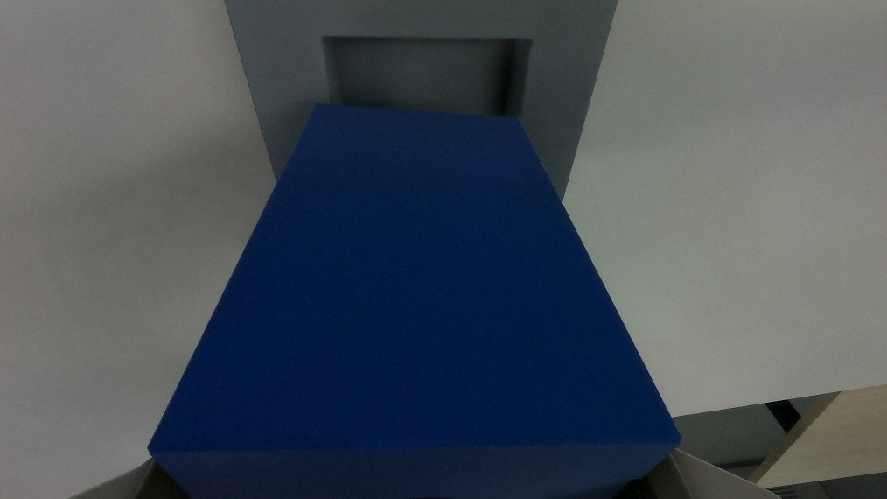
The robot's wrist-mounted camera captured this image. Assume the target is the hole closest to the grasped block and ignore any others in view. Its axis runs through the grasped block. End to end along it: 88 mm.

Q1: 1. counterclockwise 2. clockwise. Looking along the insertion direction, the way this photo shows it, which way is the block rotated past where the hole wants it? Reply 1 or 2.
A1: 2
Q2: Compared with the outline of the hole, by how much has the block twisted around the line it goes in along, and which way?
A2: Clockwise, 3.9°.
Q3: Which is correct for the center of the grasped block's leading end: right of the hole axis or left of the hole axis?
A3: Left
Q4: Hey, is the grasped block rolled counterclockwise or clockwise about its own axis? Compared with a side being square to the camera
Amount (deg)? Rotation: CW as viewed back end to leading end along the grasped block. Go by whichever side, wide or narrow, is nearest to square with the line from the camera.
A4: Clockwise, 3.4°
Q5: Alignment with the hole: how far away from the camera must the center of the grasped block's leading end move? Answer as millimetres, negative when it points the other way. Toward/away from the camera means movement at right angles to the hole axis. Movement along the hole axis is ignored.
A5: -5.8
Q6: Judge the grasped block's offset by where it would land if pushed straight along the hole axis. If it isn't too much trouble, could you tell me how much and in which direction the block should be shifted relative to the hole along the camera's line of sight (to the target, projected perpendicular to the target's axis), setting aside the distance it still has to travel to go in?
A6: 5.8 mm toward the camera
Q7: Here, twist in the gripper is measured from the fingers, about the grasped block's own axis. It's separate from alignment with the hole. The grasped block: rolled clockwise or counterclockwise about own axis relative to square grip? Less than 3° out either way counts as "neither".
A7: neither
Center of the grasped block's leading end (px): (414, 196)
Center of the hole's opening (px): (428, 137)
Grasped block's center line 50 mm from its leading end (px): (416, 375)
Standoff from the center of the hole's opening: 20.9 mm
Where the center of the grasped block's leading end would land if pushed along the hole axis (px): (413, 156)
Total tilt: 0.5°
